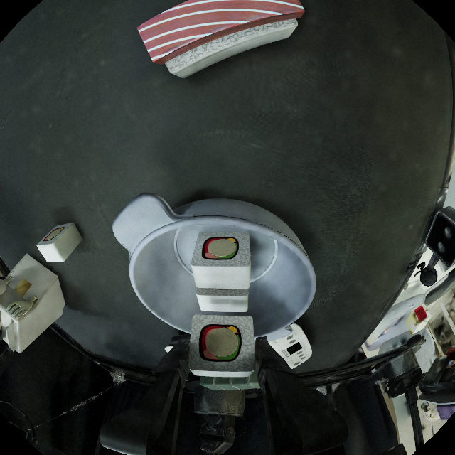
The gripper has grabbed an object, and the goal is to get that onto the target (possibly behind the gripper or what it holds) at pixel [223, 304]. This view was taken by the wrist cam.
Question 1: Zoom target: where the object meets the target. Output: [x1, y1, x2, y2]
[160, 230, 320, 390]
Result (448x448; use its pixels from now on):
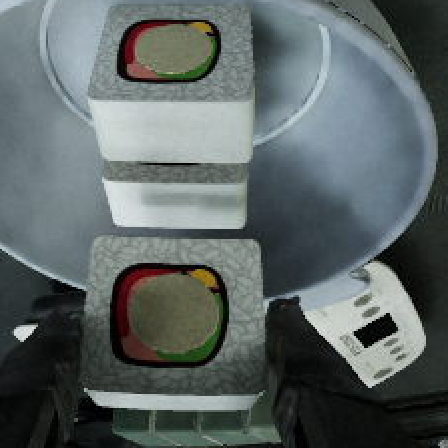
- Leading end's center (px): (176, 178)
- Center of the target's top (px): (176, 207)
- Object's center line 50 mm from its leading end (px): (170, 382)
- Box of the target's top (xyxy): [103, 181, 245, 229]
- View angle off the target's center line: 56 deg
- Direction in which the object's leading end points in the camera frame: [0.01, -0.63, 0.78]
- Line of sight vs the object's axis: 58 deg
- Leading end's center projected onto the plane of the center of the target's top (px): (176, 171)
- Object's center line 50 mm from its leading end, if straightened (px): (155, 376)
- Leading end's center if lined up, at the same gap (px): (175, 214)

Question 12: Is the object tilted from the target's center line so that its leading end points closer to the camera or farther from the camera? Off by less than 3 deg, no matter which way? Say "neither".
Closer

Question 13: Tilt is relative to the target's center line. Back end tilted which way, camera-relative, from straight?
Away from the camera.

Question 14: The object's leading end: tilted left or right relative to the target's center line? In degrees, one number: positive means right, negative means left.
-3

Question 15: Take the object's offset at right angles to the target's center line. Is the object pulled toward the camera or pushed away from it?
pulled

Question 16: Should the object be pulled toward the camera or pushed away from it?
pushed
